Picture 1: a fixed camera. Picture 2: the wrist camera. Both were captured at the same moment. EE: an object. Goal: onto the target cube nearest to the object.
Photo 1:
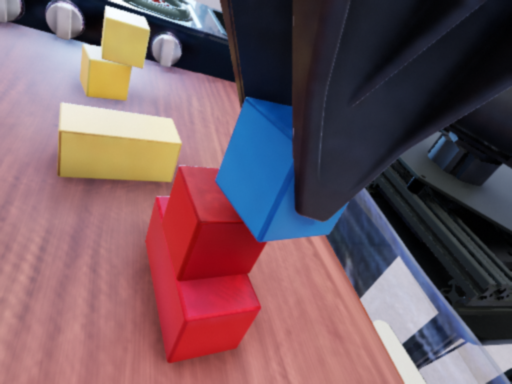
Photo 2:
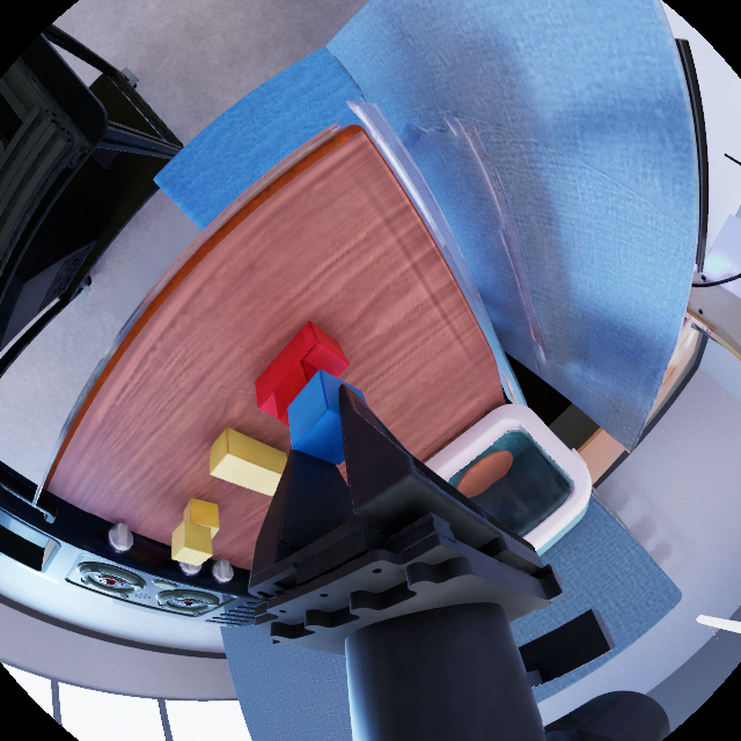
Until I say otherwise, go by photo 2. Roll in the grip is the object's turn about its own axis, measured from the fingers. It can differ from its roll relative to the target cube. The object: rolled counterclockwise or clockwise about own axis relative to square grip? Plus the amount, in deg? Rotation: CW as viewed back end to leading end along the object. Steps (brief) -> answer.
Across its leading end, its midline runs from [308, 417] to [342, 379]
Square in the fingers, that would run from [306, 415] to [344, 381]
So it's rolled about 6° counterclockwise
Final answer: 6 deg counterclockwise
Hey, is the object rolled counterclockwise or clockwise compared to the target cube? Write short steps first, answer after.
Across its leading end, its midline runs from [308, 417] to [342, 379]
Matched to the target cube, that would run from [306, 415] to [344, 381]
So it's rolled about 6° counterclockwise
Final answer: Counterclockwise
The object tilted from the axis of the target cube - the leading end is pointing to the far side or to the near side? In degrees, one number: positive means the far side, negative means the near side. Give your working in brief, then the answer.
If it were straight, the object would be seen about 41° from end-on
It's seen about 42° from end-on
Its back end leans 42 - 41 = 1° to the far side, so its leading end points to the near side
Final answer: -1
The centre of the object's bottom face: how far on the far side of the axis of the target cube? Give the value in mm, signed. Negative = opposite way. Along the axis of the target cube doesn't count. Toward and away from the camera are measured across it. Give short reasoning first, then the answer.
Photo 2: leading end at [324, 399], target cube at [314, 415]
Photo 1: leading end at [270, 208], target cube at [228, 192]
Let g be the gap along the axis, d the offset away from photo 2's camera, and s the offset to the right in photo 2
s ≈ 8.3 mm
In photo 2 it looks -6.4 mm out along the axis: 0.68 g + 0.73 d - 0.02 s = -6.4
In photo 1 it looks 14.3 mm across the axis (right is positive): -1.0 d - 0.03 s = 14.3
Solving: g = 6.5 mm, d = -14.5 mm
Final answer: -14.5
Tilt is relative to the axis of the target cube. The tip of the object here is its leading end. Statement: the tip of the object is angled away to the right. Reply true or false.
true
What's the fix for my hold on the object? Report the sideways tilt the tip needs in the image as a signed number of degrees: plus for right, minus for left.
-5°
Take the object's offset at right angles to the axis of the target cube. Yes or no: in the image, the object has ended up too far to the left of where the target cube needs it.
No
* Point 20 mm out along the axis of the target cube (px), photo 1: [248, 144]
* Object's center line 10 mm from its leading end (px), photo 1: [283, 182]
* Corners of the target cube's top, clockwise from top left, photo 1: [177, 163], [251, 169], [281, 222], [198, 223]
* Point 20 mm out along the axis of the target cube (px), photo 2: [322, 440]
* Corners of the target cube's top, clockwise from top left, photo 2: [311, 385], [349, 408], [316, 440], [277, 421]
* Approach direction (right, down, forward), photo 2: [-0.34, -0.54, 0.77]
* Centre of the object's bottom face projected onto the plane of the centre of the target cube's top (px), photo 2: [321, 391]
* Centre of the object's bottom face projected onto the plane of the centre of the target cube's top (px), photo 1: [263, 222]
